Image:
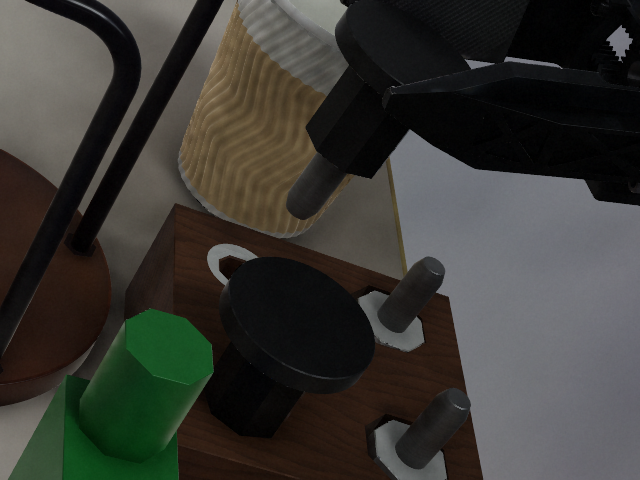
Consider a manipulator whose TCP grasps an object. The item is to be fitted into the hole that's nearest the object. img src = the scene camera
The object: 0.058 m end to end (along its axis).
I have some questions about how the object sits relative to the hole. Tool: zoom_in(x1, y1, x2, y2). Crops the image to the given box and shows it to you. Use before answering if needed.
zoom_in(130, 100, 440, 410)
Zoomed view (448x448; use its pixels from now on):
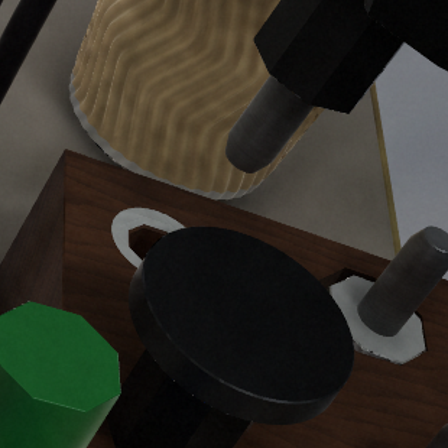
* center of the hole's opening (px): (158, 244)
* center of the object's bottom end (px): (241, 160)
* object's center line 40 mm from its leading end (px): (355, 5)
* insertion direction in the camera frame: [-0.45, 0.70, 0.56]
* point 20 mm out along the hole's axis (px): (202, 172)
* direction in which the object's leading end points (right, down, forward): [-0.52, 0.68, 0.51]
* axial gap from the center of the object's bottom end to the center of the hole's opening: 0.0273 m
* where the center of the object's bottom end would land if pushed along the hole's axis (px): (179, 258)
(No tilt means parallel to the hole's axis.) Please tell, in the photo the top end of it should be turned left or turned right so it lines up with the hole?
left
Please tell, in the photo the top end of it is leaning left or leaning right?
right
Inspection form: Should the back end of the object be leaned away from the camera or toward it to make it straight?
The back end should be leaned 2.7° toward the camera.
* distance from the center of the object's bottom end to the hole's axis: 0.0049 m
